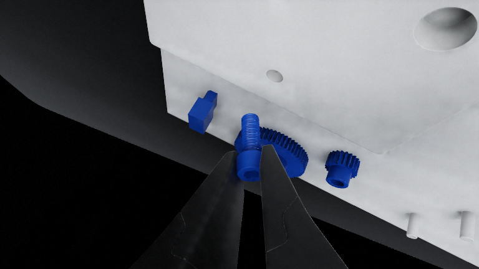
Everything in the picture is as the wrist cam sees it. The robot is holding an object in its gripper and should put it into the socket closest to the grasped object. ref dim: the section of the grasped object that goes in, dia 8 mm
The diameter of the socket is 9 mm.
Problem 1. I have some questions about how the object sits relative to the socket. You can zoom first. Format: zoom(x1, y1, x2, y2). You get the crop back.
zoom(150, 30, 350, 230)
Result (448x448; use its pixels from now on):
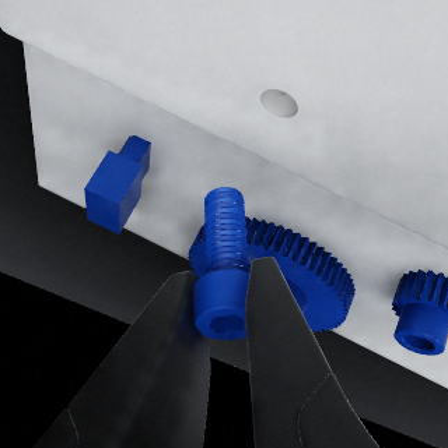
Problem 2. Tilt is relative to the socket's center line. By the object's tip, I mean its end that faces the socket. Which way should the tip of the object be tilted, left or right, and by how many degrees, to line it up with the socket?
Right, 23 degrees
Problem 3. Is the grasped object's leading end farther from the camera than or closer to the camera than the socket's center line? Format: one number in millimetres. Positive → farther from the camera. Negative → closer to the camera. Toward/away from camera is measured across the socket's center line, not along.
-4.9
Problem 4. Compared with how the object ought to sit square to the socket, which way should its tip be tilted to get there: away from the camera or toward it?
Toward it
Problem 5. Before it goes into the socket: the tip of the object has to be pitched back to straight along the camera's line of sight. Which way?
Toward the lens
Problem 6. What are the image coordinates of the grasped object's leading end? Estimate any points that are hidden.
(224, 199)
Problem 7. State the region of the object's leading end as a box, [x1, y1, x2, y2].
[204, 186, 244, 211]
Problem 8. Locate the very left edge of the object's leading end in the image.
(204, 196)
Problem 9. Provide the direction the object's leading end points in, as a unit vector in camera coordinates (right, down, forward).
[-0.01, -0.82, 0.58]
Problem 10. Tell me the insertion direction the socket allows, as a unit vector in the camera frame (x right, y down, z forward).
[0.41, -0.80, 0.44]
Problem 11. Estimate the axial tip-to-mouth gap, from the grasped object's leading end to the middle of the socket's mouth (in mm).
31.6
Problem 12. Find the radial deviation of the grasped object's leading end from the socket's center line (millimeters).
5.0
